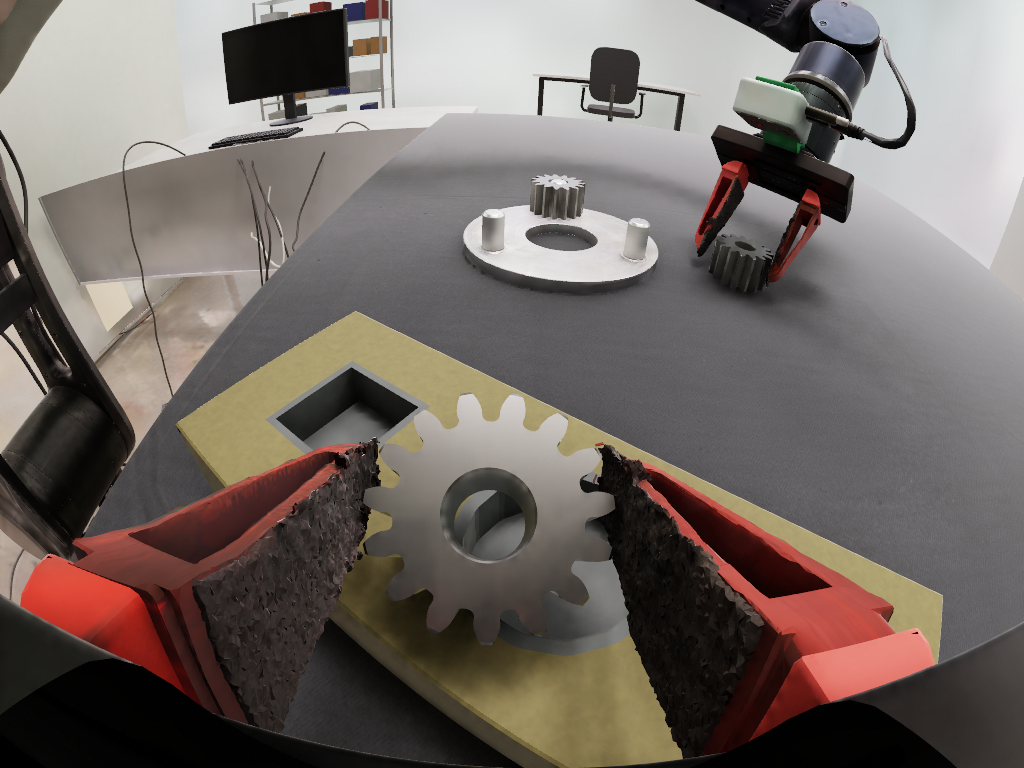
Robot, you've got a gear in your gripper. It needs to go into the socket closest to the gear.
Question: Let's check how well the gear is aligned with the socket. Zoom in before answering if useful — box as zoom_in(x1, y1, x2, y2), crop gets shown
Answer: zoom_in(210, 198, 780, 768)
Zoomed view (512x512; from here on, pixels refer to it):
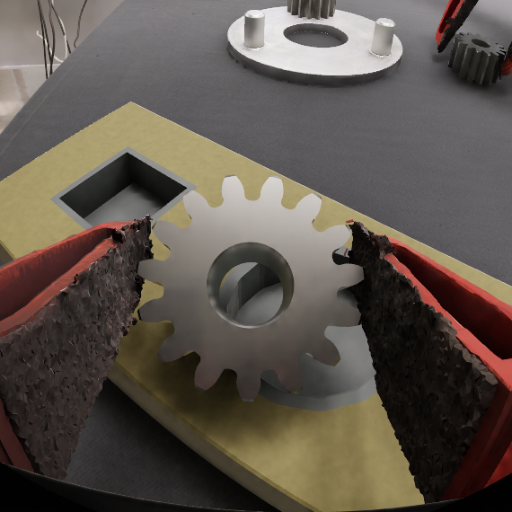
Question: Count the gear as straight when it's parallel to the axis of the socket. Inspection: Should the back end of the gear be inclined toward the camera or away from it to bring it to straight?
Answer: The back end should be inclined 29.3° away from the camera.
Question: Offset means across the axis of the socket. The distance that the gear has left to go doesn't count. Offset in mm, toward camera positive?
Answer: 3 mm
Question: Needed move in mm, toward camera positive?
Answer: -3 mm
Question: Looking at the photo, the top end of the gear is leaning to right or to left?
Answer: right
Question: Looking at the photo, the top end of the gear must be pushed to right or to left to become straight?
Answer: left
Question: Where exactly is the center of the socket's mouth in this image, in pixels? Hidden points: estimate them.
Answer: [314, 315]
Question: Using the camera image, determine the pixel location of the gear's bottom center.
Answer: [251, 293]
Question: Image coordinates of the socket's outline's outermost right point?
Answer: [399, 321]
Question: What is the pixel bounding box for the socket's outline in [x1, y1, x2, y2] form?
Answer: [227, 249, 398, 395]
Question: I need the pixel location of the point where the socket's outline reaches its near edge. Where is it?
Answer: [308, 396]
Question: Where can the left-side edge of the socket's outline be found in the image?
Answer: [227, 305]
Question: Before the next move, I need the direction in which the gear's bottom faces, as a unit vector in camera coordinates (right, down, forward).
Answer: [-0.04, 0.35, 0.94]
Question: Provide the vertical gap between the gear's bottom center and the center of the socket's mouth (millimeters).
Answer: 11
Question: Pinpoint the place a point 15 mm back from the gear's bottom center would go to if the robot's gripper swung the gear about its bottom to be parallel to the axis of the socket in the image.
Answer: [251, 254]
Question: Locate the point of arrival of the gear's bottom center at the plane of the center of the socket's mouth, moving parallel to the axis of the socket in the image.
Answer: [251, 317]
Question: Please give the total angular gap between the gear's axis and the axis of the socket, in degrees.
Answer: 29.5
